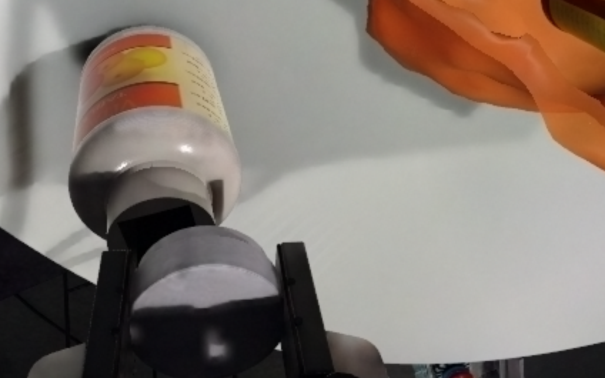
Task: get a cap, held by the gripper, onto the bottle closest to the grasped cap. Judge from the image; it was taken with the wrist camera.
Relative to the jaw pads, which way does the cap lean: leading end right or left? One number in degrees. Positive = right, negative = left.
-2
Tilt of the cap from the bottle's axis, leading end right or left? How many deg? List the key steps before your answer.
Leading end at [204, 279]
10 mm back along its center line: [206, 307]
If it were straight, that would be at [209, 310]
The difference has a component of 2.6 px left
At about 3.96 px/mm, that's 2.6 / 3.96 = 0.7 mm
Its tail end leans asin(0.7 / 10) = 4° that way, so its leading end points right
=> right, 4°
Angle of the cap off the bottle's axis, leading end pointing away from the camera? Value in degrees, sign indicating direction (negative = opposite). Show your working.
If it were straight, the cap would be seen about 50° from end-on
It's seen about 44° from end-on
Its tail end leans 50 - 44 = 6° toward the camera, so its leading end points away from the camera
=> 6
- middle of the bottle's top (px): [162, 238]
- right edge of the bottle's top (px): [217, 230]
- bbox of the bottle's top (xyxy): [106, 197, 216, 275]
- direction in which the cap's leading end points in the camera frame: [-0.10, -0.48, 0.87]
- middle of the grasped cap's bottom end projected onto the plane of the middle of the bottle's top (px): [196, 233]
